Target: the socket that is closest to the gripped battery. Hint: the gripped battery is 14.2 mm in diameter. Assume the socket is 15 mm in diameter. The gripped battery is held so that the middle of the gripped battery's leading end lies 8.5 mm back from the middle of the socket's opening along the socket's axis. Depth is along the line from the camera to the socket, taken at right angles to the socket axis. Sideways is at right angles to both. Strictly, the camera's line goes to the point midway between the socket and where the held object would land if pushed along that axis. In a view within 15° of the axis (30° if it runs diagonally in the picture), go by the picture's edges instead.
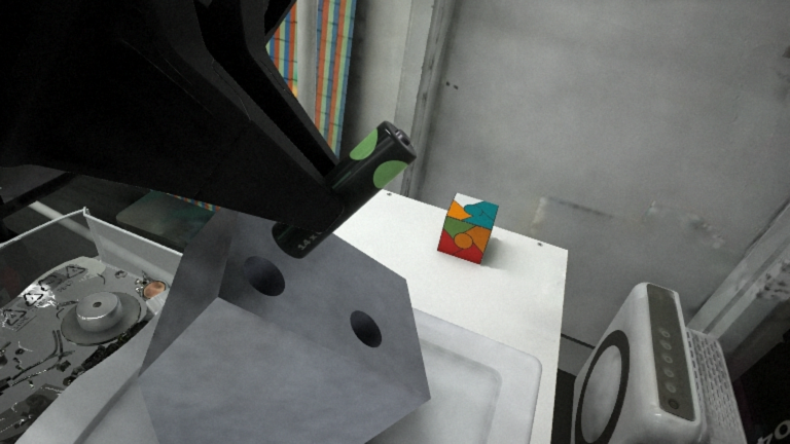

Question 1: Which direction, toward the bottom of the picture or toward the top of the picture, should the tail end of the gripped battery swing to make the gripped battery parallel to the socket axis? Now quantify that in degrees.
2 degrees up
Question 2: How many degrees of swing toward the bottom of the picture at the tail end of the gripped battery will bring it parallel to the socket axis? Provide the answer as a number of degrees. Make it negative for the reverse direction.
-2
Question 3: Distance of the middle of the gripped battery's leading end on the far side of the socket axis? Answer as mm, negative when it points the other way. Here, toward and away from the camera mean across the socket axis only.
+10
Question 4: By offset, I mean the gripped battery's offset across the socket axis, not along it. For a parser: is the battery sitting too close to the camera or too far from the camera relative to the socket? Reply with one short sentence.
It is too far from the camera.
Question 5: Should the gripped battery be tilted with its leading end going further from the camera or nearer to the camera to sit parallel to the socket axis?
Further
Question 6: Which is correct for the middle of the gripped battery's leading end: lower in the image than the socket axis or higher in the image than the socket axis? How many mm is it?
2 mm higher
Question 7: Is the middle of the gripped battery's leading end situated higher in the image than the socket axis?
Yes
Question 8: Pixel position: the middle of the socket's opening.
(264, 275)
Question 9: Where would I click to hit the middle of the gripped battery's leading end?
(288, 242)
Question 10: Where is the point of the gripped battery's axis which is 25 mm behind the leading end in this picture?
(342, 192)
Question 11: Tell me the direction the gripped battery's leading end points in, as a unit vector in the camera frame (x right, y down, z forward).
[-0.73, 0.61, 0.32]
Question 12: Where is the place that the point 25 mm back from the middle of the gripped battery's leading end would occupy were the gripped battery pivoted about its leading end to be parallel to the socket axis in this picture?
(339, 191)
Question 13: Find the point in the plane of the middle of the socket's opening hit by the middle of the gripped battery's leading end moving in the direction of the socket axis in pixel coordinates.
(272, 257)
